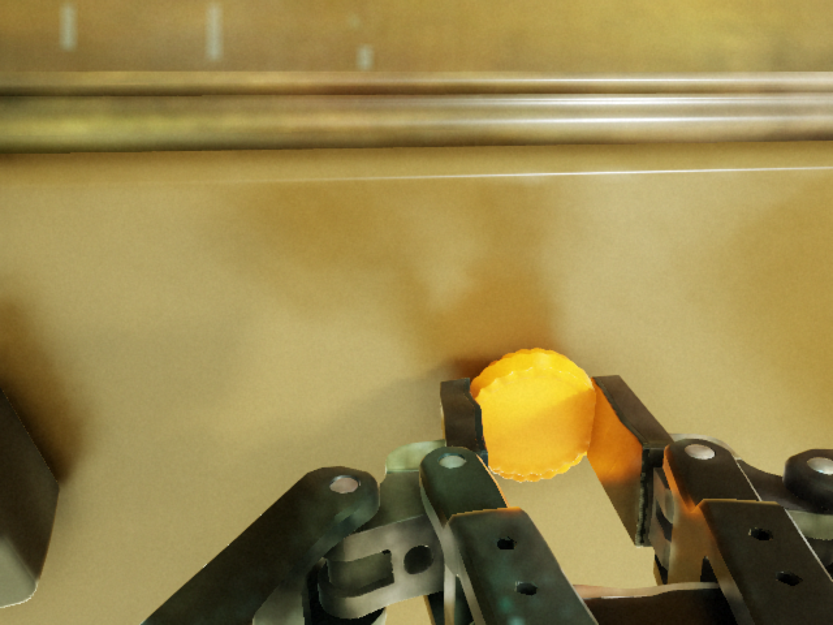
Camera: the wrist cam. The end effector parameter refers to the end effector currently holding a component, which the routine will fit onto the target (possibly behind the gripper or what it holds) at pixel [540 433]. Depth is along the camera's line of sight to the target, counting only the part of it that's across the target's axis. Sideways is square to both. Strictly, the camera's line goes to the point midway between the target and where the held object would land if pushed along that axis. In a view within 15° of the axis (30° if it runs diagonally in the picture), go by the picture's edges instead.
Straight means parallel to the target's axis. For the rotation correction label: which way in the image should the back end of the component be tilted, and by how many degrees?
Right, 7°

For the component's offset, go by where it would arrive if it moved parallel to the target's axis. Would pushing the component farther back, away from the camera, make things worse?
No

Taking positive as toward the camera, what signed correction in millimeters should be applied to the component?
-11.9 mm
